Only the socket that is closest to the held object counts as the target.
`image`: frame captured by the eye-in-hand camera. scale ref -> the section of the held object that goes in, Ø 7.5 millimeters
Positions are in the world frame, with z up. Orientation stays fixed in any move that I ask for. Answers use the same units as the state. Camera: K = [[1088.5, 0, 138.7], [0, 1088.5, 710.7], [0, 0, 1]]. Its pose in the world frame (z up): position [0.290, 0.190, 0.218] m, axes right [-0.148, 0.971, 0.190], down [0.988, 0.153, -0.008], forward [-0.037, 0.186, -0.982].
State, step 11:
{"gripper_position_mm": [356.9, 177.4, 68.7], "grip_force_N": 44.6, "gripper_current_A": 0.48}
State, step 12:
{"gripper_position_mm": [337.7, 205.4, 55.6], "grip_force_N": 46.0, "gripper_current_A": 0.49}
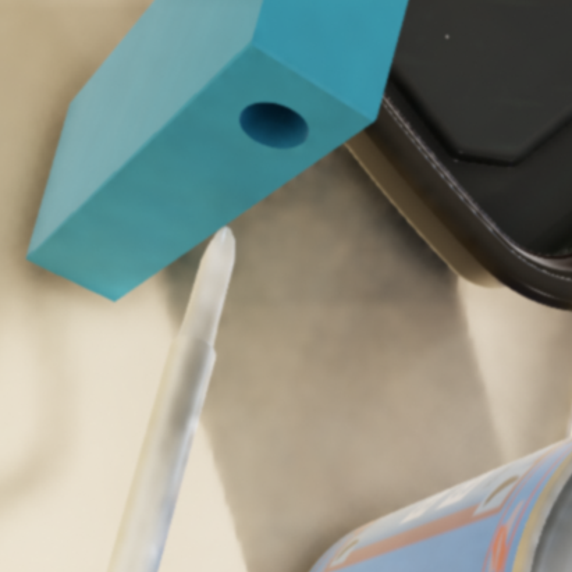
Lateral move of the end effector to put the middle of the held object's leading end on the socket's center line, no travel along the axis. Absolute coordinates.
[338.1, 208.9, 52.9]
